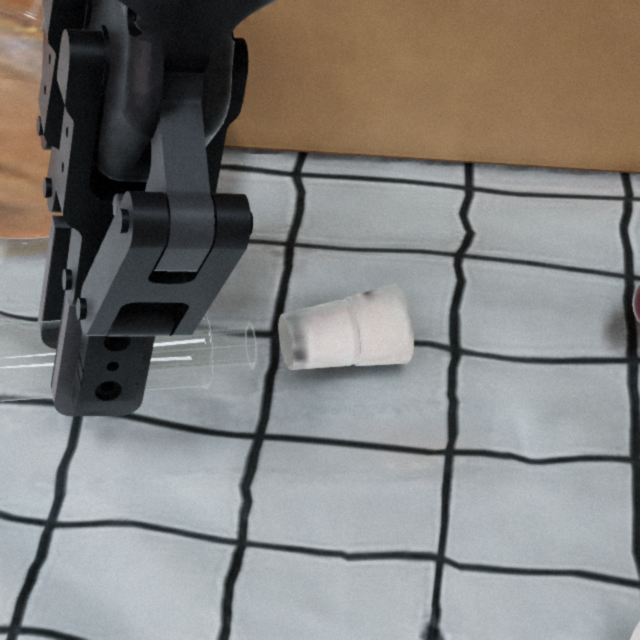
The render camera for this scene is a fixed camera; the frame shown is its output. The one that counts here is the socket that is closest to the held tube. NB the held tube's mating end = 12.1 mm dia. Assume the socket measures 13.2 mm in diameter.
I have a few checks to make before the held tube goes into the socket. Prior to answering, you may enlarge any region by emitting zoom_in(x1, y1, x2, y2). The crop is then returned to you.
zoom_in(160, 250, 320, 410)
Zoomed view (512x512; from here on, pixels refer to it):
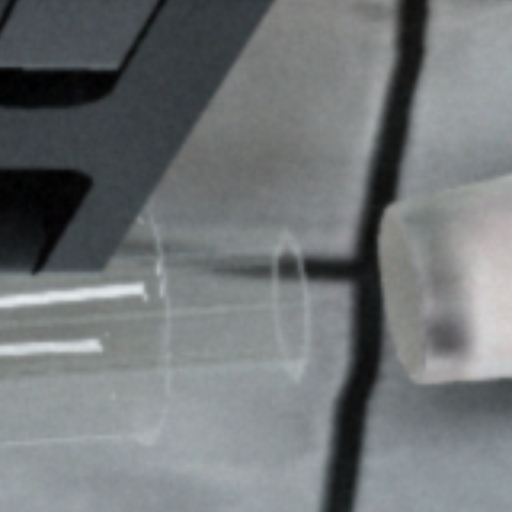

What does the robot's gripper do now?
Tilt the held tube's tail end 5 degrees toward the bottom of the picture, pivoting on its leading end. Shift the held tube 0.6 mm toward the bottom of the picture and 4.2 mm away from the viewer. Then push it straight in.
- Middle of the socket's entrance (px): (401, 294)
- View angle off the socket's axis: 78 degrees
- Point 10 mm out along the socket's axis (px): (282, 313)
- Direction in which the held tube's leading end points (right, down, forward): [0.96, -0.07, 0.26]
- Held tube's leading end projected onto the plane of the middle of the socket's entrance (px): (411, 285)
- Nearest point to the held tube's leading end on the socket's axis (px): (281, 313)
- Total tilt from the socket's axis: 5 degrees
